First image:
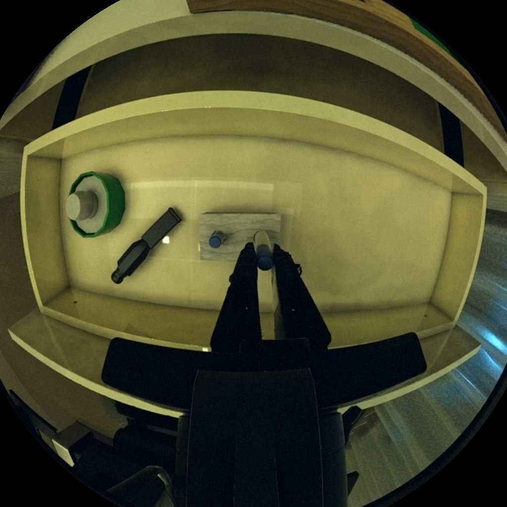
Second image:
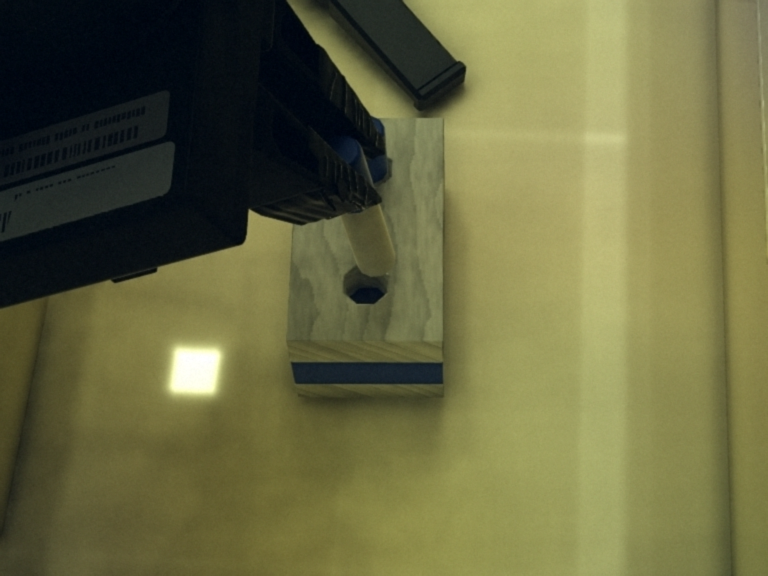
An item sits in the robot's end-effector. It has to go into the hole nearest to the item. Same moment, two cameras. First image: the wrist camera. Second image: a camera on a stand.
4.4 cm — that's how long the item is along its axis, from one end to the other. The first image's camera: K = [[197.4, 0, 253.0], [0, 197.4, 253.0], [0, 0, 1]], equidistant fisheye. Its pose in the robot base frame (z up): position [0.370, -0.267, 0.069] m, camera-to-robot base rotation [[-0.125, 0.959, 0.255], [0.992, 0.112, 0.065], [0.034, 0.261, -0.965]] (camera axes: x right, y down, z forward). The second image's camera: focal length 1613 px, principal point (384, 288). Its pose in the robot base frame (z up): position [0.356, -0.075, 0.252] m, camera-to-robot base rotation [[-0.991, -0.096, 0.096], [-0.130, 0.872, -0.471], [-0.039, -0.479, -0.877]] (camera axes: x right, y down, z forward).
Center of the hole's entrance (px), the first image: (260, 238)
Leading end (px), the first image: (261, 236)
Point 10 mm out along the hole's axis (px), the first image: (261, 240)
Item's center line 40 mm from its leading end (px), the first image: (264, 260)
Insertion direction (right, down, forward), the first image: [-0.03, -0.26, 0.96]
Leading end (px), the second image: (376, 260)
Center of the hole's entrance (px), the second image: (366, 283)
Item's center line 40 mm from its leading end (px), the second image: (343, 161)
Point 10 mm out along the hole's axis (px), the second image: (363, 262)
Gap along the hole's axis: 10.6 mm
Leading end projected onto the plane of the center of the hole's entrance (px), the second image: (378, 283)
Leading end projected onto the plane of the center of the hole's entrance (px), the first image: (260, 234)
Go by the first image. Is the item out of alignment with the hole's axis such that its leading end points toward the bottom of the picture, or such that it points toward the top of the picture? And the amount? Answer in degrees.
Up, 7 degrees
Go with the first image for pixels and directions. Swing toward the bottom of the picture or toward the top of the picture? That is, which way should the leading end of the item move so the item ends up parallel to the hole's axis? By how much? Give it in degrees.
Down, 7 degrees
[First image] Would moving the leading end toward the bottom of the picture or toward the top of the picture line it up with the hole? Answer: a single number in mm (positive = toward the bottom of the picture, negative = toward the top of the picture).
2.9
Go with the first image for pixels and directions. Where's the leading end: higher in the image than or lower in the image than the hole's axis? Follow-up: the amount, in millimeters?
Higher, 2.9 mm
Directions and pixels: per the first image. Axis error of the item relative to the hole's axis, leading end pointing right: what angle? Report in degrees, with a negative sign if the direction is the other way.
1
